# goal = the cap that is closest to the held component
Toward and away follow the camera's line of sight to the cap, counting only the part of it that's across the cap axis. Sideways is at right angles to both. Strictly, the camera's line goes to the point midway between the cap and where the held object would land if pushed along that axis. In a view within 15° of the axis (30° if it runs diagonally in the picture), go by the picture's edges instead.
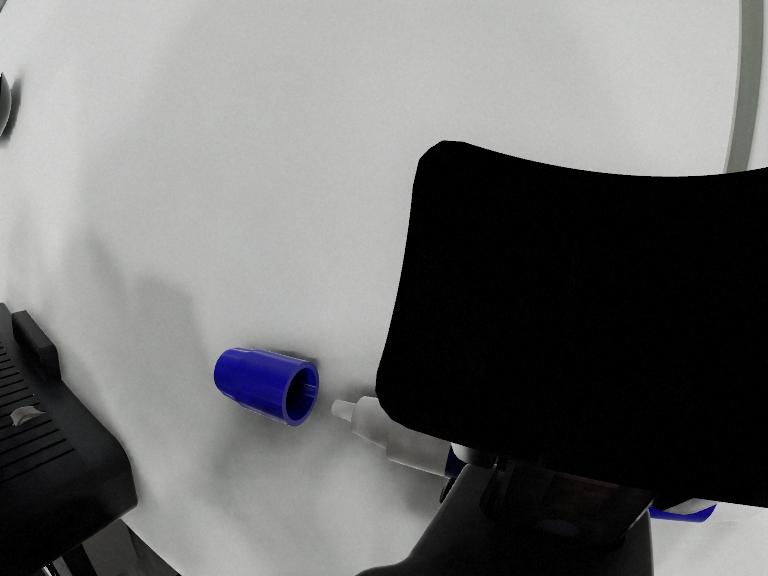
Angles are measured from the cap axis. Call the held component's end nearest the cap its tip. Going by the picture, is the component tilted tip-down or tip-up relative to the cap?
tip-up
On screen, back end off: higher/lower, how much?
Lower, 2°
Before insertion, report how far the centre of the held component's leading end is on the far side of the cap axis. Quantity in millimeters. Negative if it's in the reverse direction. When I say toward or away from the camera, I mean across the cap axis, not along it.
1.7
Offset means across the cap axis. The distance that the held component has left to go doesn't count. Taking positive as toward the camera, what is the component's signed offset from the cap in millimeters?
-1.7 mm
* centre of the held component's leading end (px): x=335, y=406
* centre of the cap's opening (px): x=301, y=394
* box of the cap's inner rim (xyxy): [285, 367, 315, 420]
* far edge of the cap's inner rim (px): x=313, y=398
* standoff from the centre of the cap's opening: 9.8 mm
